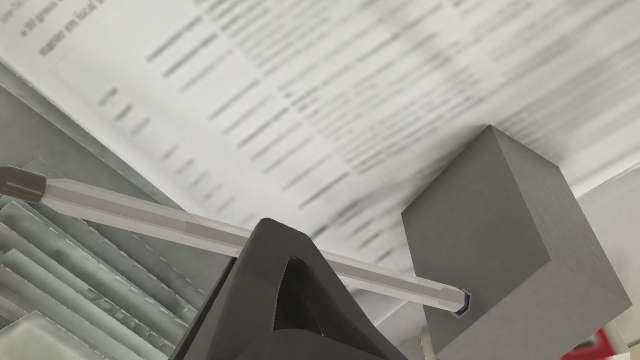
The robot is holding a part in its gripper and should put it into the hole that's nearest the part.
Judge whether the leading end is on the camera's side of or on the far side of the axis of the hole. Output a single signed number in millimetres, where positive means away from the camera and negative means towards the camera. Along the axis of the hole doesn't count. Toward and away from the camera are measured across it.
-7.5
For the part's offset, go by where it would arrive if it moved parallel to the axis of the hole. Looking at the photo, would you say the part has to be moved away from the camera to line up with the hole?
Yes
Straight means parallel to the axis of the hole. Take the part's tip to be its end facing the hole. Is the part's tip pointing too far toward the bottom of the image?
No
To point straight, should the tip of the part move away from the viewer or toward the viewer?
toward
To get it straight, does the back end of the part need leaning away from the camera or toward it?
Away from the camera
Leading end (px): (461, 301)
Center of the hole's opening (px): (460, 303)
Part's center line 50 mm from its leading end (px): (339, 268)
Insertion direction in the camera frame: [0.81, 0.41, 0.41]
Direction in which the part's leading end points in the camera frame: [0.78, 0.27, 0.57]
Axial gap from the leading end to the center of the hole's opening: 6.2 mm
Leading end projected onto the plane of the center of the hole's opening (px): (475, 307)
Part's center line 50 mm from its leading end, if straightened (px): (332, 240)
